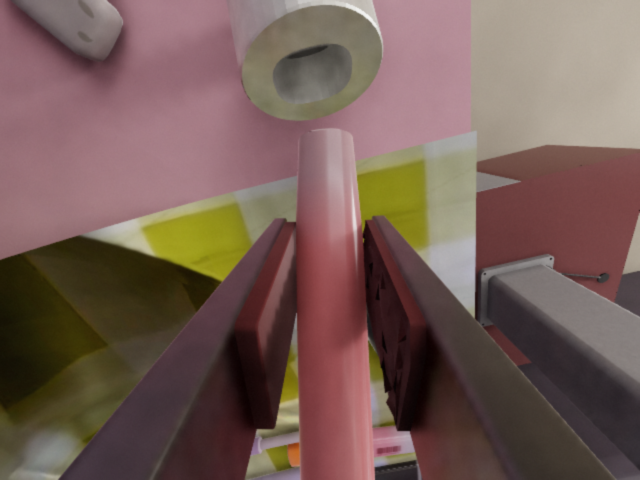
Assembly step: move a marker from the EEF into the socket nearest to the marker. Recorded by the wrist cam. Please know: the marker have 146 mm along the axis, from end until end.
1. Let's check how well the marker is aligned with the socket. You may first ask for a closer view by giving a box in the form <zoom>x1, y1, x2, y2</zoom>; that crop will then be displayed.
<zoom>140, 0, 490, 350</zoom>
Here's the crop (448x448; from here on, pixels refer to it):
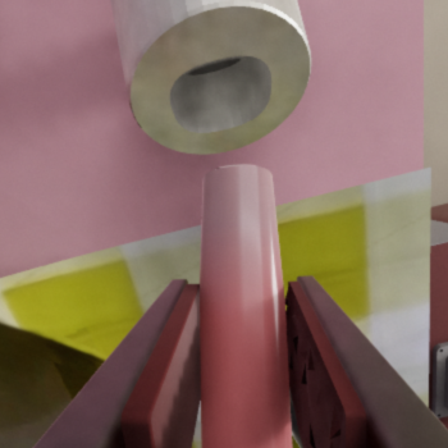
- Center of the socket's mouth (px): (221, 99)
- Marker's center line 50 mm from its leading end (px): (245, 394)
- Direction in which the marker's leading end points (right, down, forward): [-0.03, -0.99, 0.11]
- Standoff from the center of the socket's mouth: 15.1 mm
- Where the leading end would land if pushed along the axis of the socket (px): (224, 117)
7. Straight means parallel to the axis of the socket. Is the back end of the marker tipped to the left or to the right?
left
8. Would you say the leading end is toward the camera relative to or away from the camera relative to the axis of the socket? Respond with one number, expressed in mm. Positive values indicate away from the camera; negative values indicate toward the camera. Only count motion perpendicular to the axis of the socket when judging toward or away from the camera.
+5.9
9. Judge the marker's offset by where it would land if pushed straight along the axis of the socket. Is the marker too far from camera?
Yes
